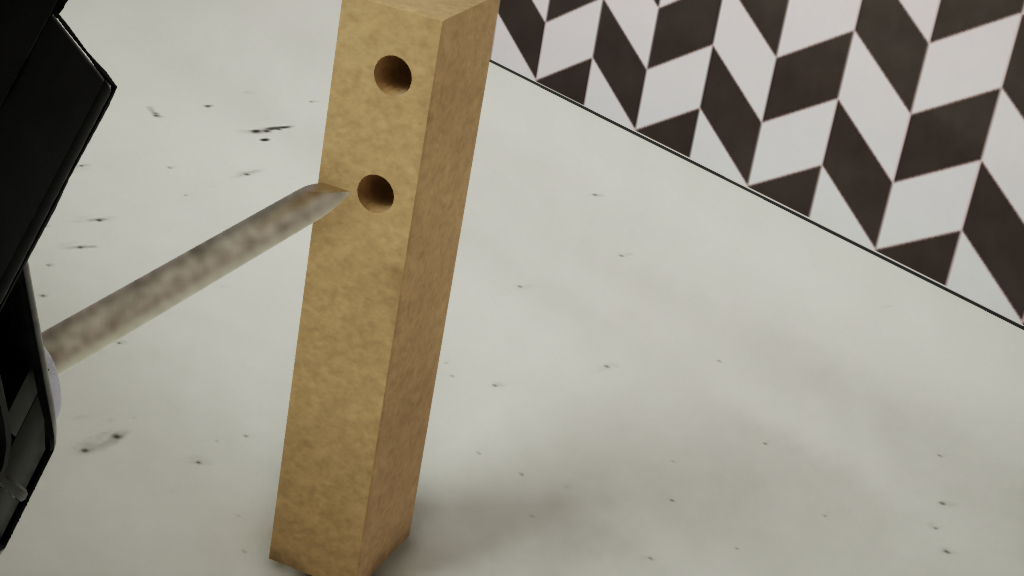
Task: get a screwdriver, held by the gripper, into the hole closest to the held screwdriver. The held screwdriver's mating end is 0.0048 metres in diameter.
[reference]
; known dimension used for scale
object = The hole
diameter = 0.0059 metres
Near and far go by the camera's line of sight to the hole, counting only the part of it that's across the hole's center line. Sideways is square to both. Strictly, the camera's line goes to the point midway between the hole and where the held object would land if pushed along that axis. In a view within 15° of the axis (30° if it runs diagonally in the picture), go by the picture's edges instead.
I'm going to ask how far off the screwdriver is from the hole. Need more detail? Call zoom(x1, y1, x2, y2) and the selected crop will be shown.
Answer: zoom(190, 20, 450, 280)
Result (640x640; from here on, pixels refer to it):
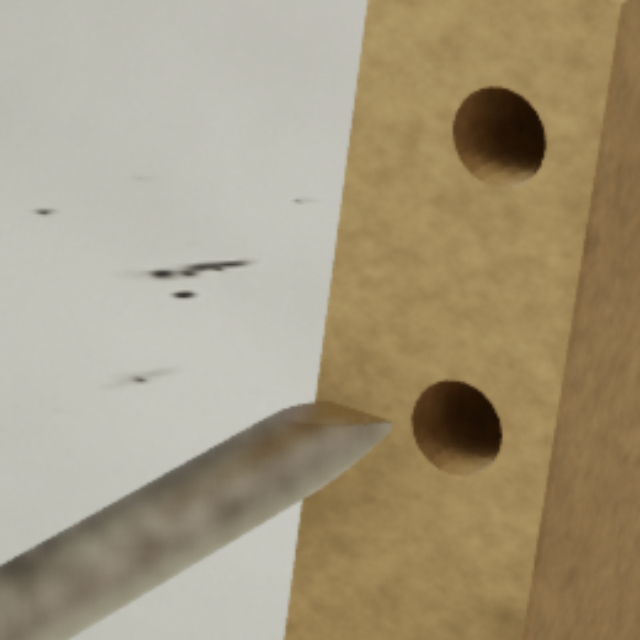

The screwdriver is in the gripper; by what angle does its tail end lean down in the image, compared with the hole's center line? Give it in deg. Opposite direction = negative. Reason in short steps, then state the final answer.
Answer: Leading end at (358, 415)
30 mm back along its center line: (75, 579)
If it were straight, that would be at (75, 583)
The difference has a component of 4.1 px up in the image
At about 20.32 px/mm, that's 4.1 / 20.32 = 0.2 mm
Its tail end leans asin(0.2 / 30) = 0° that way
Final answer: 0

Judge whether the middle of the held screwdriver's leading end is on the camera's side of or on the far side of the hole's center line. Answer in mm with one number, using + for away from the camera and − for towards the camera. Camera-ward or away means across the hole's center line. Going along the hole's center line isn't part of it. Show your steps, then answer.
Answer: Leading end at (358, 415), hole at (456, 428)
Gap along the axis ≈ 13.0 mm
Pushed straight in, it lands at (462, 353)
Its miss has a component of 44.3 px towards the camera
Scale that way ≈ 14.65 px/mm
Offset = 44.3 / 14.65 = 3.0 mm
Final answer: -3.0
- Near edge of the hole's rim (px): (493, 406)
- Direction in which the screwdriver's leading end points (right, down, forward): [0.38, -0.32, 0.87]
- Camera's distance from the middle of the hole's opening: 25.5 cm
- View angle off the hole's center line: 32°
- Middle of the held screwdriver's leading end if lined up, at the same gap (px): (353, 493)
